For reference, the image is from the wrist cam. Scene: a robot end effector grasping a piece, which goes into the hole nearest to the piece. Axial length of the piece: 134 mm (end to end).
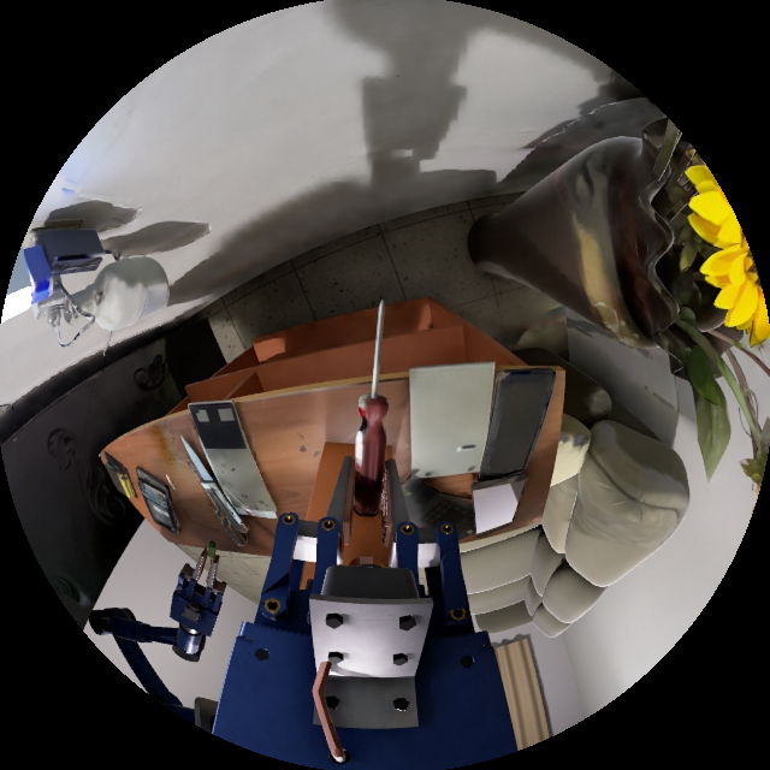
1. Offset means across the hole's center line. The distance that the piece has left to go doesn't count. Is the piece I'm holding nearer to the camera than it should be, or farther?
It's nearer than it should be.

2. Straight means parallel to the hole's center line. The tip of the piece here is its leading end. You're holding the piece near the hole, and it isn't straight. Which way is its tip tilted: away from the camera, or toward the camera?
toward

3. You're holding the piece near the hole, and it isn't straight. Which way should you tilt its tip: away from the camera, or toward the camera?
away

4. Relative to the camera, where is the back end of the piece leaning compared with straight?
Away from the camera
